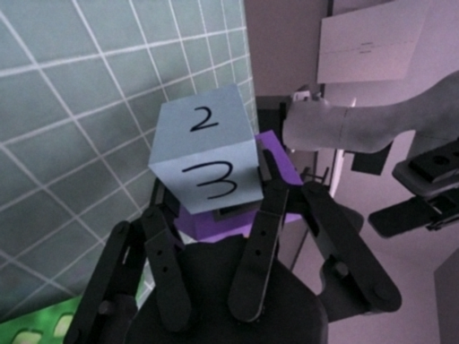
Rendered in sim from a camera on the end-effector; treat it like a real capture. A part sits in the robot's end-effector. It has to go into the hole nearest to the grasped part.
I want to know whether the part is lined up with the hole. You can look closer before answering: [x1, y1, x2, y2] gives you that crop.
[170, 60, 350, 240]
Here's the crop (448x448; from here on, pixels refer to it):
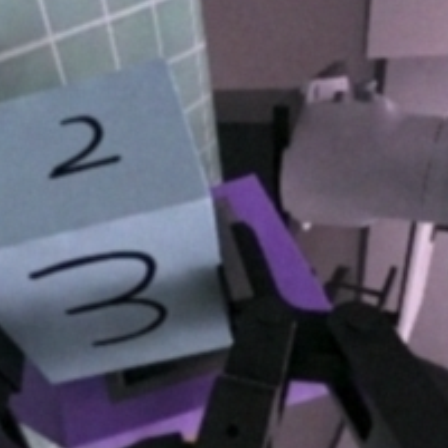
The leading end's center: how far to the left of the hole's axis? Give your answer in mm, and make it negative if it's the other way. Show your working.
Leading end at [130, 287], hole at [175, 288]
Gap along the axis ≈ 21.6 mm
Pushed straight in, it lands at [141, 312]
Its miss has a component of 39.7 px to the left
Scale that way ≈ 2.28 px/mm
Offset = 39.7 / 2.28 = 17.4 mm
So: +17.4
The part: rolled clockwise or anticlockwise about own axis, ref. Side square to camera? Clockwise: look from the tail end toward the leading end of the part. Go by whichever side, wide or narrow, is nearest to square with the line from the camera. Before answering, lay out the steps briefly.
Across its leading end, its midline runs from [52, 305] to [211, 269]
Square to the camera, that would run from [54, 318] to [206, 256]
So it's rolled about 12° clockwise
So: clockwise
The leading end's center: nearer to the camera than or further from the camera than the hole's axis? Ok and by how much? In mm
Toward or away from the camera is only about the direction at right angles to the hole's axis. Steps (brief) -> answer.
Leading end at [130, 287], hole at [175, 288]
Gap along the axis ≈ 21.6 mm
Pushed straight in, it lands at [141, 312]
Its miss has a component of 12.6 px nearer to the camera
Scale that way ≈ 1.95 px/mm
Offset = 12.6 / 1.95 = 6.5 mm
So: 6.5 mm nearer
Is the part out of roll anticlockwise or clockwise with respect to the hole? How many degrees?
7° clockwise
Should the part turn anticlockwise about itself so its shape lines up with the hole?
yes
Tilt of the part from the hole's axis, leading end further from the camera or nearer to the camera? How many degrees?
6° nearer
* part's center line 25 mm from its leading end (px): [113, 246]
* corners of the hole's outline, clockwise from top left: [88, 249], [219, 206], [282, 335], [120, 387]
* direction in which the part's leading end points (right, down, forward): [0.21, 0.60, 0.77]
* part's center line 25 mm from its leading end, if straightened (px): [115, 251]
